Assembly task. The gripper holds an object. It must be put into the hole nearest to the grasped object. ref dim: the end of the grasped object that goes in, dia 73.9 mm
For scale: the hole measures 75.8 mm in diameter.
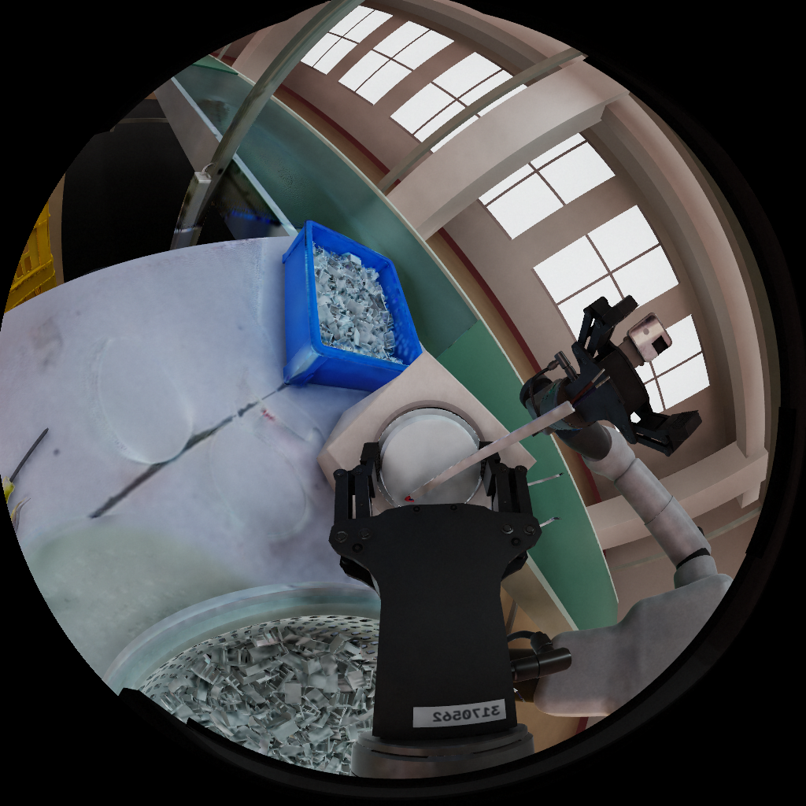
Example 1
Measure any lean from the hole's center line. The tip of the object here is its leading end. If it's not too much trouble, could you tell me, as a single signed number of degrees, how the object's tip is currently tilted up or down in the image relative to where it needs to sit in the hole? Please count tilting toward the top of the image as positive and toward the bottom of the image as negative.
+4°
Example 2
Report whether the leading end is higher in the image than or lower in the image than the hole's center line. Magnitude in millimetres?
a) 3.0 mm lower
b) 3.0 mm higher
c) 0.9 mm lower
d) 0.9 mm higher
a
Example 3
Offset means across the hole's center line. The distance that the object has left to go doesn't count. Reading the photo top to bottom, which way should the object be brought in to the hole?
Toward the top
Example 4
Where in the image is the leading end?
x=429, y=464
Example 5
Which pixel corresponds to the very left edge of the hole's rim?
x=375, y=458
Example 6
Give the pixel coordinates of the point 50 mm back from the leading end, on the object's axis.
x=437, y=478
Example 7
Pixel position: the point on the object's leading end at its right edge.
x=483, y=462
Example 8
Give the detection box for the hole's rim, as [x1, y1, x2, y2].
[375, 404, 483, 512]
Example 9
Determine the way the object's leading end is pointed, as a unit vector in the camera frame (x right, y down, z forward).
[0.01, 0.08, 1.00]
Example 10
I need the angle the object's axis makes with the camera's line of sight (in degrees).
9 degrees
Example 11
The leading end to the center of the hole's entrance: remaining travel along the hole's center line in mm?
Unclear from nearly end-on: about 2 to 23 mm. A side view would settle it.
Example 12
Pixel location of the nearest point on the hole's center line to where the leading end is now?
x=426, y=459
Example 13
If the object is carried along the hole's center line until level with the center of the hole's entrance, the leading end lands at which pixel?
x=430, y=463
